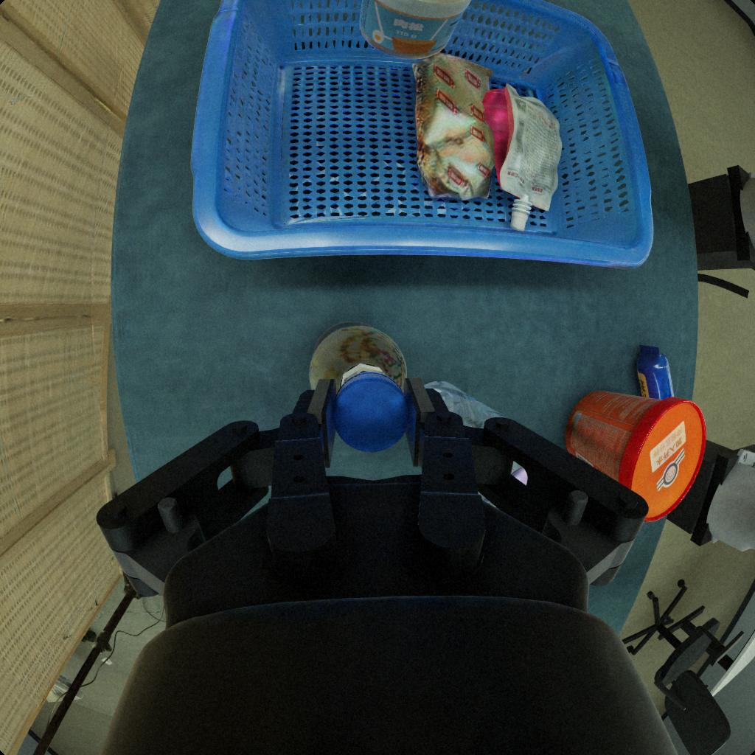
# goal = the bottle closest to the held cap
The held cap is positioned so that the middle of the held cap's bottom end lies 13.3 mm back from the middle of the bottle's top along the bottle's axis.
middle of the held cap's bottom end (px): [370, 407]
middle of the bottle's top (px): [367, 394]
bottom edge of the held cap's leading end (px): [370, 441]
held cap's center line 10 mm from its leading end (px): [370, 412]
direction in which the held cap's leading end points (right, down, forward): [-0.04, -0.12, 0.99]
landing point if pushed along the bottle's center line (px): [367, 400]
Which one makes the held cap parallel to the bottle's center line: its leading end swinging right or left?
left
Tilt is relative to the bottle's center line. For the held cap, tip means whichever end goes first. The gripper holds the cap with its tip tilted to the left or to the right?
The tip is tilted to the right.
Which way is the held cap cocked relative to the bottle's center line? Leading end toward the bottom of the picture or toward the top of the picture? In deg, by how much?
3° down
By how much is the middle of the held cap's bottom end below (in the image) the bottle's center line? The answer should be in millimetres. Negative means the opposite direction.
2.9
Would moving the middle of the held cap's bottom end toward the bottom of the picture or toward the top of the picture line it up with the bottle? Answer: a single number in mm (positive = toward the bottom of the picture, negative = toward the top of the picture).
-2.9
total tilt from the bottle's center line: 5°
